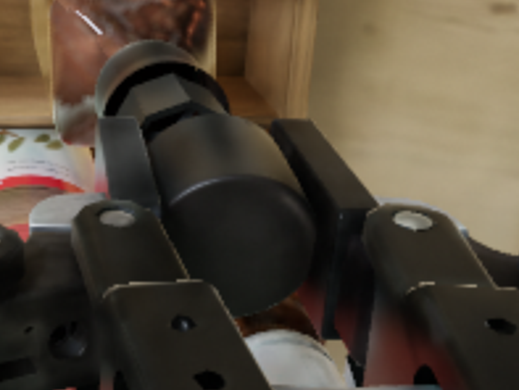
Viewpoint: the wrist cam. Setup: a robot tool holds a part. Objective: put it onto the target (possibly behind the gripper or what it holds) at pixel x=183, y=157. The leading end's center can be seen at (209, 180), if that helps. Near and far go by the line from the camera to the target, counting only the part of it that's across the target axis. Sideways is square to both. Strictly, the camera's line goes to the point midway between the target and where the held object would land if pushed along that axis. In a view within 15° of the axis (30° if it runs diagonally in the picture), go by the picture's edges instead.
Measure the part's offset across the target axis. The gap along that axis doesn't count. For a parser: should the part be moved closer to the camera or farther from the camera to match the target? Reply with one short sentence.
It should be moved closer to the camera.
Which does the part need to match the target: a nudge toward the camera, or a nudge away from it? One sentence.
It needs a nudge toward the camera.
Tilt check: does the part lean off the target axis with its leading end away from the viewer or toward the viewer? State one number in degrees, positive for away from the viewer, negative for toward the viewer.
-5
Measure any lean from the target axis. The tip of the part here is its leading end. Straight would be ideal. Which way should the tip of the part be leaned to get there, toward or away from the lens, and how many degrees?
Away from the lens, 5°
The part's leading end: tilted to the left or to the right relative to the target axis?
Right
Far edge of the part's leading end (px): (241, 234)
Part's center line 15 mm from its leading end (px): (226, 231)
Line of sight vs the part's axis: 34°
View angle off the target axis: 26°
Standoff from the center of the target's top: 0.0087 m
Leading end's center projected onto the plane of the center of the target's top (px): (197, 160)
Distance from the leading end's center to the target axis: 0.0026 m
